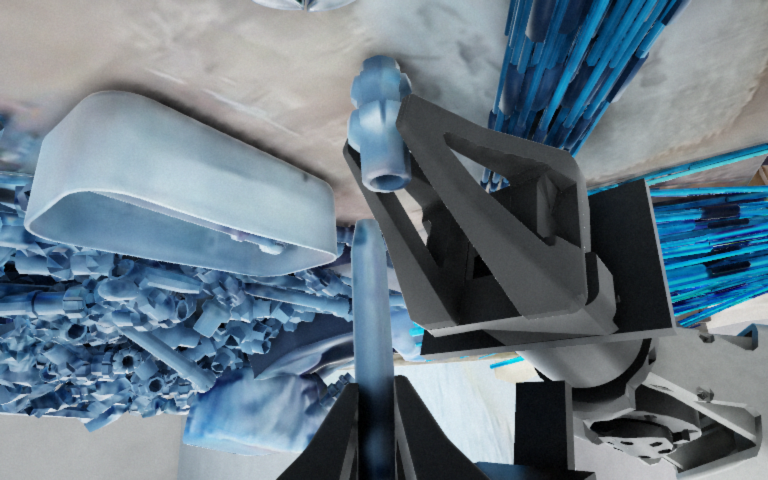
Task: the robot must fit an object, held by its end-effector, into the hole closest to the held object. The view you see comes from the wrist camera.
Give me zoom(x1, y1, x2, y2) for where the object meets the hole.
zoom(260, 150, 460, 350)
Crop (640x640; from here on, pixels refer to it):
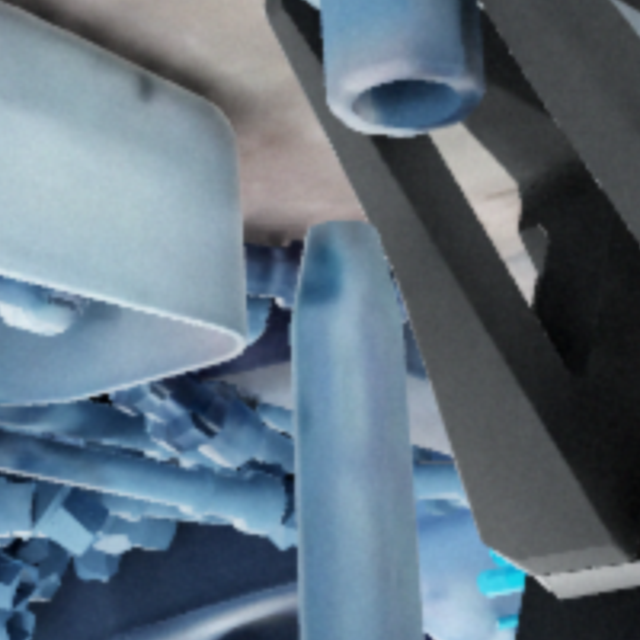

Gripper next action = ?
Shift the object 7.1 mm to the right and 2.5 mm nearer to the camera. Then slide it straight in.

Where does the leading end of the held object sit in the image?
(341, 232)

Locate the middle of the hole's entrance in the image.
(407, 104)

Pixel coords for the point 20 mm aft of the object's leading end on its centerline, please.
(352, 440)

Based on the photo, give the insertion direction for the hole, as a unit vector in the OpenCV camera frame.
[-0.07, -0.95, 0.31]

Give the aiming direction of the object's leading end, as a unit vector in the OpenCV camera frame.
[-0.06, -0.94, 0.32]

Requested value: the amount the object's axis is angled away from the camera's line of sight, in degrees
69°

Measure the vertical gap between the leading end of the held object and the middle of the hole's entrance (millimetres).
11.7 mm

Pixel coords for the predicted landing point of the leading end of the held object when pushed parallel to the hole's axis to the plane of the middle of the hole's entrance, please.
(334, 120)
